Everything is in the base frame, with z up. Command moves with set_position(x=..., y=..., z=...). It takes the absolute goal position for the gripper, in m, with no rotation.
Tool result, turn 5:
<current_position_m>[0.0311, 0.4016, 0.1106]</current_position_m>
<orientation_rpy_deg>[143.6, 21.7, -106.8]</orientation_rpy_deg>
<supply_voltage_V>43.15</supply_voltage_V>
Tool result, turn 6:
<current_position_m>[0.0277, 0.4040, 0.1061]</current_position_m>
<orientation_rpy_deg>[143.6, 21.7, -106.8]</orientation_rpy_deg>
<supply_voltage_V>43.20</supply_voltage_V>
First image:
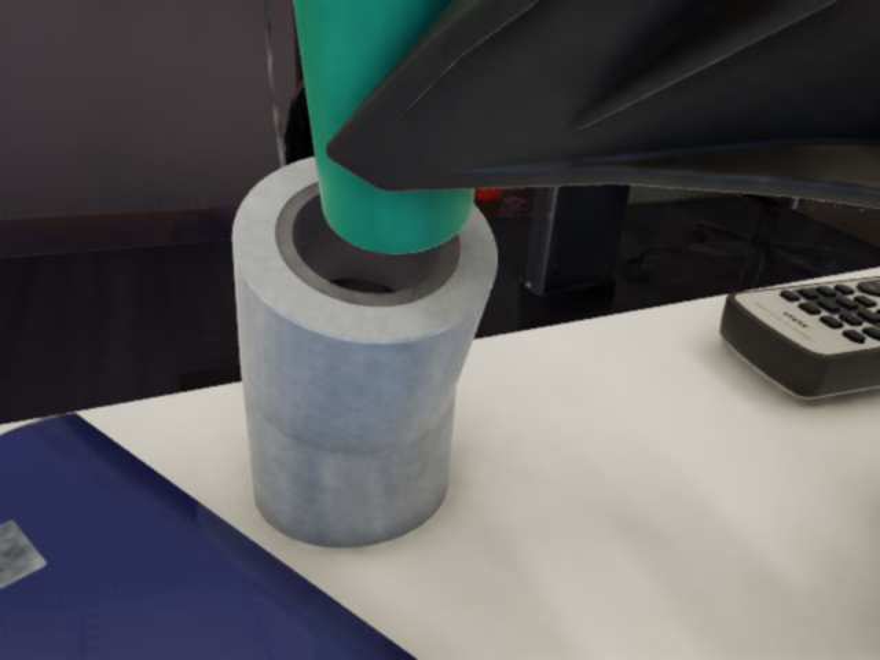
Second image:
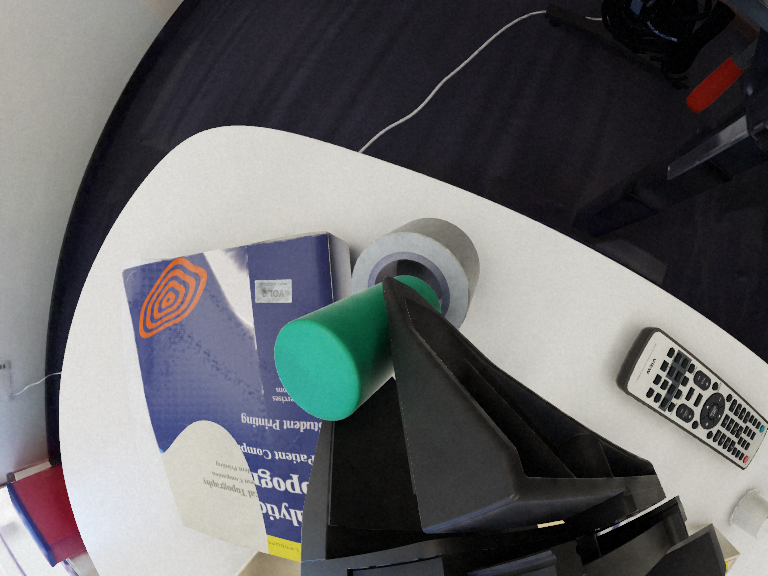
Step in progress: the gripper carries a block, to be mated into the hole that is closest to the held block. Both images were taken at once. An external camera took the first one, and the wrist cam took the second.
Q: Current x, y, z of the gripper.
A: [0.0277, 0.4040, 0.1061]
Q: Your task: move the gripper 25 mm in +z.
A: set_position(x=0.0277, y=0.4040, z=0.1311)
